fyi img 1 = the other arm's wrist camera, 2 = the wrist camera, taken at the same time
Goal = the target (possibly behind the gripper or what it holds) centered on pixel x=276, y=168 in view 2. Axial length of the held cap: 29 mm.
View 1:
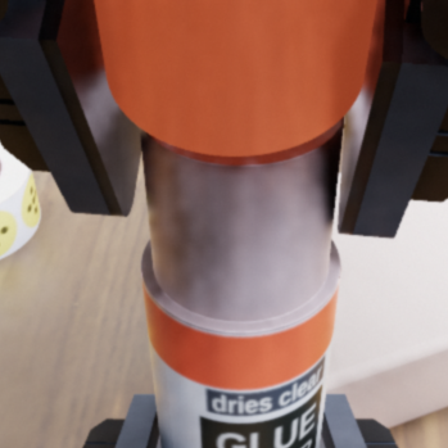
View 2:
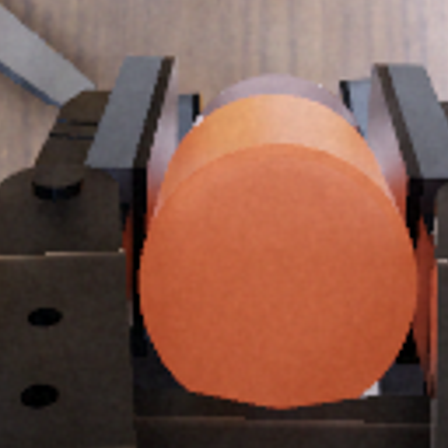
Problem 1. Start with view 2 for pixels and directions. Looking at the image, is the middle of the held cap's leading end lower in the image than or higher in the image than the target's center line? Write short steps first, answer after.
Leading end at (273, 207), target at (276, 168)
Gap along the axis ≈ 7.9 mm
Pushed straight on, it lands at (273, 205)
Its miss has a component of 36.3 px down in the image
Scale that way ≈ 8.16 px/mm
Offset = 36.3 / 8.16 = 4.4 mm
Final answer: Lower
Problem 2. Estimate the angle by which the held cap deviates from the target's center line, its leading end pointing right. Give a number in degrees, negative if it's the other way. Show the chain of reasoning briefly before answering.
Leading end at (273, 207)
20 mm back along its center line: (276, 258)
If it were straight, that would be at (272, 215)
The difference has a component of 3.8 px right
At about 9.78 px/mm, that's 3.8 / 9.78 = 0.4 mm
Its tail end leans asin(0.4 / 20) = 1° that way, so its leading end points left
Final answer: -1
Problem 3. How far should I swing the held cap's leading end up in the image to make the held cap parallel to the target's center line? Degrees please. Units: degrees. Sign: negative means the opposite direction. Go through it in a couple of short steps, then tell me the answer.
Leading end at (273, 207)
20 mm back along its center line: (276, 258)
If it were straight, that would be at (272, 215)
The difference has a component of 43.6 px down in the image
At about 10.18 px/mm, that's 43.6 / 10.18 = 4.3 mm
Its tail end leans asin(4.3 / 20) = 12° that way, so its leading end points up in the image
Final answer: -12
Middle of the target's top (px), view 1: (241, 104)
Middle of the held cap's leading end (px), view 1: (235, 60)
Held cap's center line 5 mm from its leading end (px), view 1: (235, 21)
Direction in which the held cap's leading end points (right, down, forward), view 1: [0.00, 0.53, 0.85]
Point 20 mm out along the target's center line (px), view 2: (275, 170)
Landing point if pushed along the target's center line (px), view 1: (235, 126)
